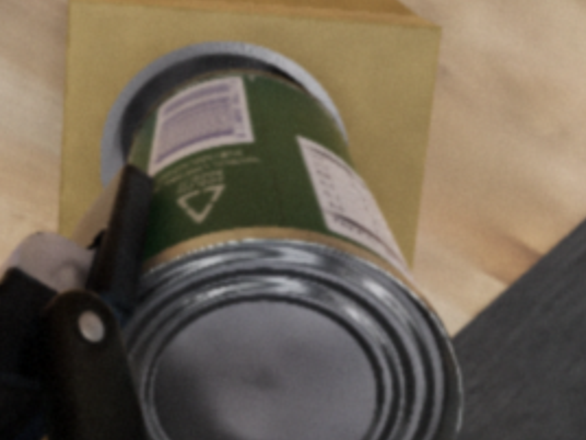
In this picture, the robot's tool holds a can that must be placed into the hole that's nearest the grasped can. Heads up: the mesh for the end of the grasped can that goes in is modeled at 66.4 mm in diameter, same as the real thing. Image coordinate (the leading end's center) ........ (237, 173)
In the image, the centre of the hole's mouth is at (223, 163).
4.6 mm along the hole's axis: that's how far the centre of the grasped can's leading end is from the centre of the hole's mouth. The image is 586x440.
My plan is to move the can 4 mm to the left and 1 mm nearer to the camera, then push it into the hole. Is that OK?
Not yet. Swing the can's back end 6° nearer to the camera, pivoting on its leading end. Then make that move, and slide it straight in.
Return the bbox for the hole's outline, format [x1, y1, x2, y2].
[111, 53, 336, 269]
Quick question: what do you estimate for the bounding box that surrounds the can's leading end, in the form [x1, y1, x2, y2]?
[127, 69, 349, 268]
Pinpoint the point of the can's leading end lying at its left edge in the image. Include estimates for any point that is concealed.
(127, 177)
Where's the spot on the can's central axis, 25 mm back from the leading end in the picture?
(243, 225)
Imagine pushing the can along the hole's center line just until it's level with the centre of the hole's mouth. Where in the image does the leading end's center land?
(237, 166)
